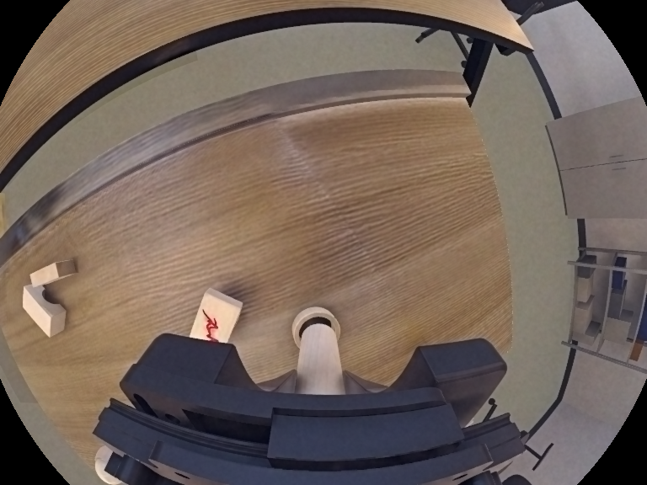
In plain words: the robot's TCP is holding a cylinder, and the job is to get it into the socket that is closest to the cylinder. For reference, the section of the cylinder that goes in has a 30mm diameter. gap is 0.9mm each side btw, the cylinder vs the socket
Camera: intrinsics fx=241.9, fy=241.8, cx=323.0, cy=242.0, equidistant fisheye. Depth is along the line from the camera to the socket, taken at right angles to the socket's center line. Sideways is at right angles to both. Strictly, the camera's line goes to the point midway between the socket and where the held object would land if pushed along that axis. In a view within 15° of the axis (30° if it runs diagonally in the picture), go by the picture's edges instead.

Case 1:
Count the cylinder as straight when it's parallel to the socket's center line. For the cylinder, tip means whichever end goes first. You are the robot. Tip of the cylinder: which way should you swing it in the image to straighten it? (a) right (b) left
b
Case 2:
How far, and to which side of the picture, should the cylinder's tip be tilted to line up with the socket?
11° to the left
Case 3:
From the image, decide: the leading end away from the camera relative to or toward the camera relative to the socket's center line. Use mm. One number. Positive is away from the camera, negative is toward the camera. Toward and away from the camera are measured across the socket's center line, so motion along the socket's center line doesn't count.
2
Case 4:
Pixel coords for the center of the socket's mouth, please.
[317, 334]
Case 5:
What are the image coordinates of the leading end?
[318, 339]
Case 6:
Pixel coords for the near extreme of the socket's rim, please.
[309, 318]
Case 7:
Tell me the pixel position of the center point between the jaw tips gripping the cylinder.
[318, 375]
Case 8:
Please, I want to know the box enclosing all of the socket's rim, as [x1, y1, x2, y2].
[298, 316, 335, 350]
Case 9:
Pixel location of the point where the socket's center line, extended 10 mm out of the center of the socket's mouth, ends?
[319, 338]
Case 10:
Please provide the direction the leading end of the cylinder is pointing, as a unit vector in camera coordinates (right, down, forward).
[-0.02, -0.09, 1.00]
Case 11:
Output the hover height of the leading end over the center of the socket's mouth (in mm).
7 mm
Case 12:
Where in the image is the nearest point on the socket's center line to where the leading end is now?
[319, 337]
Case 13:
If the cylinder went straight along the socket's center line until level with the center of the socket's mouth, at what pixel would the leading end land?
[317, 336]
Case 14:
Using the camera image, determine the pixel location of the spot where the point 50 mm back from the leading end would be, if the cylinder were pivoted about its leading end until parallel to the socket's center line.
[334, 369]
